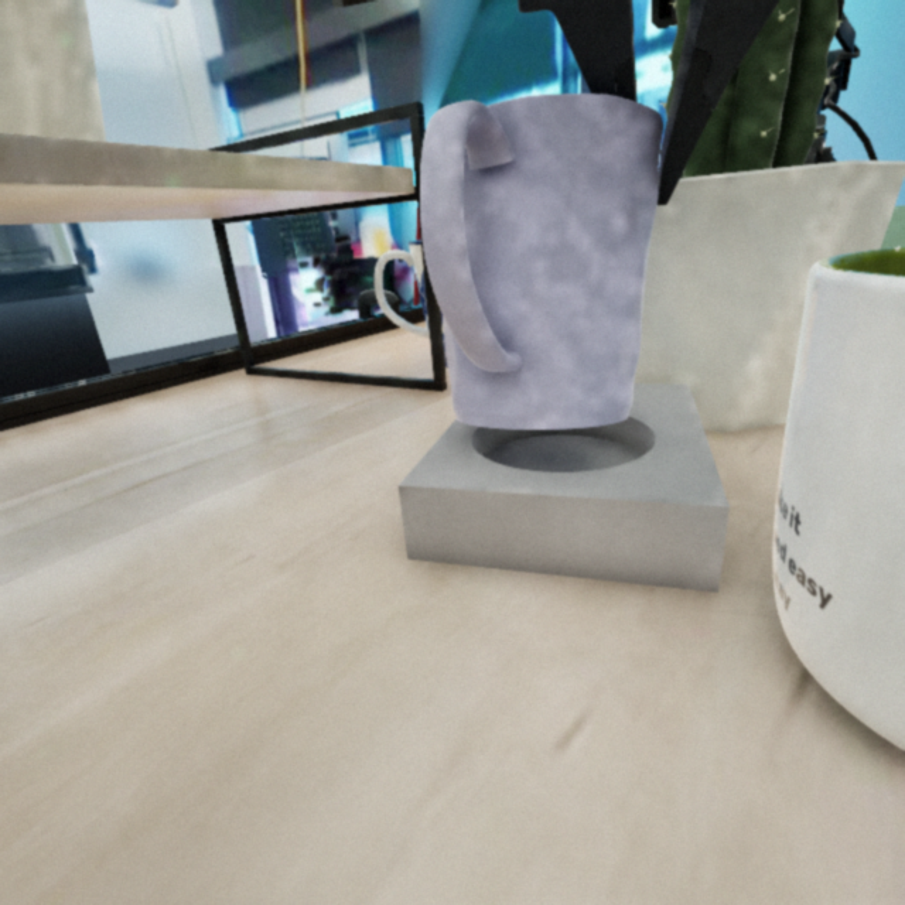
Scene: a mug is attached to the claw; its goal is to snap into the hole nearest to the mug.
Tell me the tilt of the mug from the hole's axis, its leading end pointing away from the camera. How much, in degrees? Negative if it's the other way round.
-11
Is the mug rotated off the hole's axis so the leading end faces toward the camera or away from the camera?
Toward
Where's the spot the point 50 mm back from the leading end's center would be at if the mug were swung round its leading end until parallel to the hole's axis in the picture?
(538, 287)
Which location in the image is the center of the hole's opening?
(560, 434)
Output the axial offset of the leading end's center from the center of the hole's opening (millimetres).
7.6 mm
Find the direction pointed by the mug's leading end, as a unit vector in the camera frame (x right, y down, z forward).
[0.03, 0.98, 0.20]
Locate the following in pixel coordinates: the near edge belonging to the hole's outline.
(562, 472)
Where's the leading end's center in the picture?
(540, 416)
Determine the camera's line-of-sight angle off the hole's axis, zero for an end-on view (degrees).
69°
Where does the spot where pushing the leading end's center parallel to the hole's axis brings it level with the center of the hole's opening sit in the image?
(540, 433)
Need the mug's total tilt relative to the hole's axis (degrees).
11°
